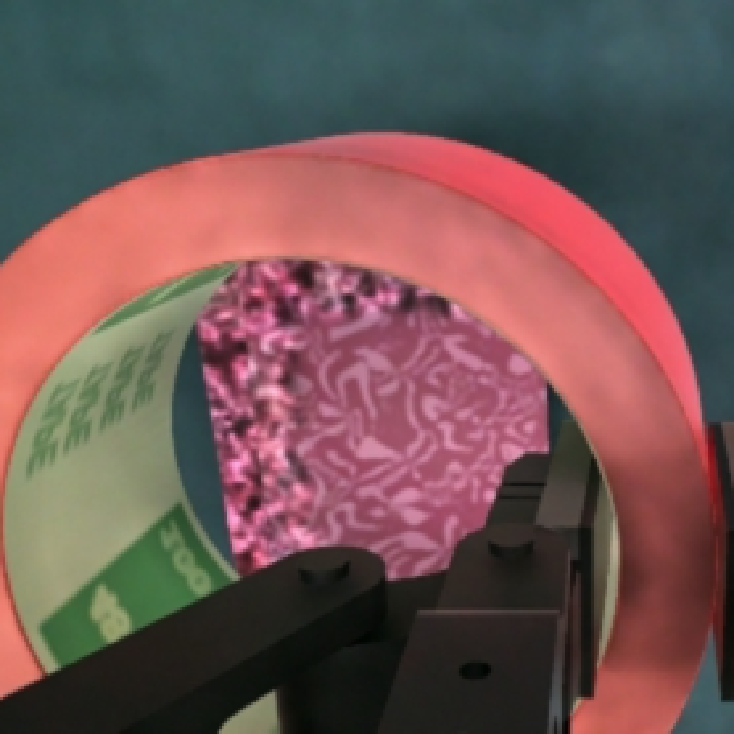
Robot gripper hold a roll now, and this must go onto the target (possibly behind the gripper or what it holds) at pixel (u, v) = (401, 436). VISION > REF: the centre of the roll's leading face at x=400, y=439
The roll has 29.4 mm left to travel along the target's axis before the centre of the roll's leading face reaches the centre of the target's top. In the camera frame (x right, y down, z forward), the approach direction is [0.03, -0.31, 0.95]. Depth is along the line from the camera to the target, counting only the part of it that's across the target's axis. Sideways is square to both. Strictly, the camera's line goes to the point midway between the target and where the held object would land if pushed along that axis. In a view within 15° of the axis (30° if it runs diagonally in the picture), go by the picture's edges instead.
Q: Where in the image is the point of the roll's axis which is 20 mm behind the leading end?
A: x=369, y=482

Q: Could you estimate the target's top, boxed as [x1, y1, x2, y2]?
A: [229, 214, 554, 633]

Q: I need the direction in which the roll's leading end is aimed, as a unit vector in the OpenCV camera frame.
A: [0.02, -0.24, 0.97]

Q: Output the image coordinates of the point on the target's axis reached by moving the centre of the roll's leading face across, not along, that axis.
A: x=361, y=502

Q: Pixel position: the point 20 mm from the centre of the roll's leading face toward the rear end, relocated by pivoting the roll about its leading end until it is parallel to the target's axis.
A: x=368, y=491

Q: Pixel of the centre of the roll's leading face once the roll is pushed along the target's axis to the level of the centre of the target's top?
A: x=436, y=380

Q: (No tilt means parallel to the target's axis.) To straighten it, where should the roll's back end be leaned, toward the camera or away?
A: It should be leaned away from the camera.

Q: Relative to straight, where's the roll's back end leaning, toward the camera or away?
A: It's leaning toward the camera.

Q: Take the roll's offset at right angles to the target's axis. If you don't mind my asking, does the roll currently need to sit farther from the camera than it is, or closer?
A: farther

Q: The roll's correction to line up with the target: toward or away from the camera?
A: Away
